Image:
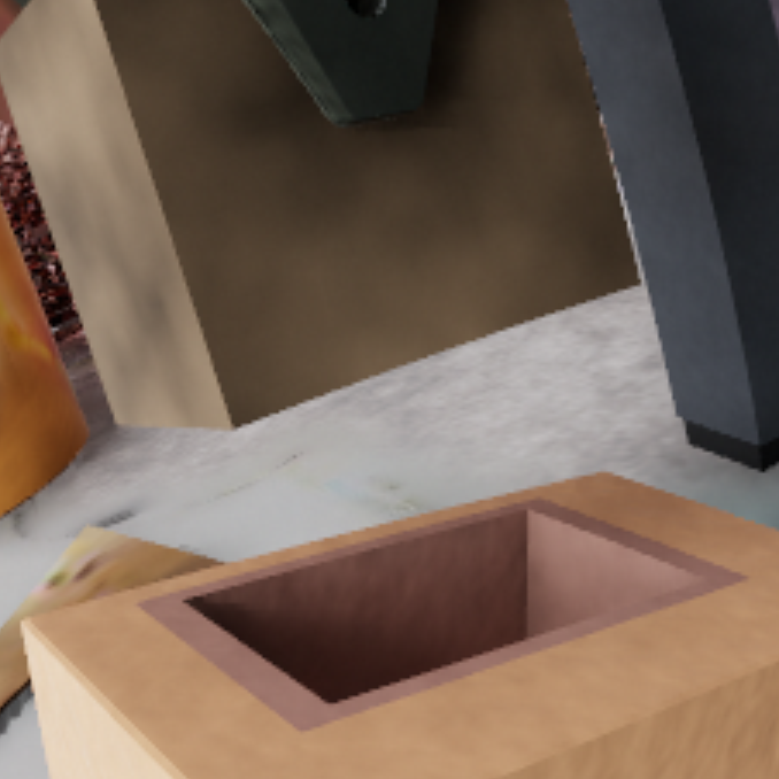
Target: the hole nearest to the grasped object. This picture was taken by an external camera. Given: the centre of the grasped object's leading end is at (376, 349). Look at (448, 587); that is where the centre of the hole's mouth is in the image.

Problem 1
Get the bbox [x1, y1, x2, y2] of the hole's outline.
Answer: [181, 509, 707, 705]
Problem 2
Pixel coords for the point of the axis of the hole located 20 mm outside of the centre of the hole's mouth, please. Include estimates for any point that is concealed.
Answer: (446, 479)
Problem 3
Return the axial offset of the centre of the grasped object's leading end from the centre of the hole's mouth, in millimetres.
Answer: 41.8 mm
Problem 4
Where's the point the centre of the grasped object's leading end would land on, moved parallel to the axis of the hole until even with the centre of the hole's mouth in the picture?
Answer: (386, 576)
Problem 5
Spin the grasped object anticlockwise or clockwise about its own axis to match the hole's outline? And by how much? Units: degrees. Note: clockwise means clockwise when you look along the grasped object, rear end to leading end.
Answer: anticlockwise, 1°
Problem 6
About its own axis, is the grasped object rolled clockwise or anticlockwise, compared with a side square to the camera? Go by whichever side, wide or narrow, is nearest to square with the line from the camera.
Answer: anticlockwise
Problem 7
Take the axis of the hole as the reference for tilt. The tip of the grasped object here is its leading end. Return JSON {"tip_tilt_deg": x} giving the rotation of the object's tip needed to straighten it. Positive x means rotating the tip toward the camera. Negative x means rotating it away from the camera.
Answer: {"tip_tilt_deg": -2}
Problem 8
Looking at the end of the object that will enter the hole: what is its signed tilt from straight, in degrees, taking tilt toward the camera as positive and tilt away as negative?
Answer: 2°
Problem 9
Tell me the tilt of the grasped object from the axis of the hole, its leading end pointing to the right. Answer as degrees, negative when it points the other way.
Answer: 13
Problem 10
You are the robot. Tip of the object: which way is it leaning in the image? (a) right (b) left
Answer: a
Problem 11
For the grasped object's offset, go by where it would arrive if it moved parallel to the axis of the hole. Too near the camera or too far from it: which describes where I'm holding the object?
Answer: Too far from it.
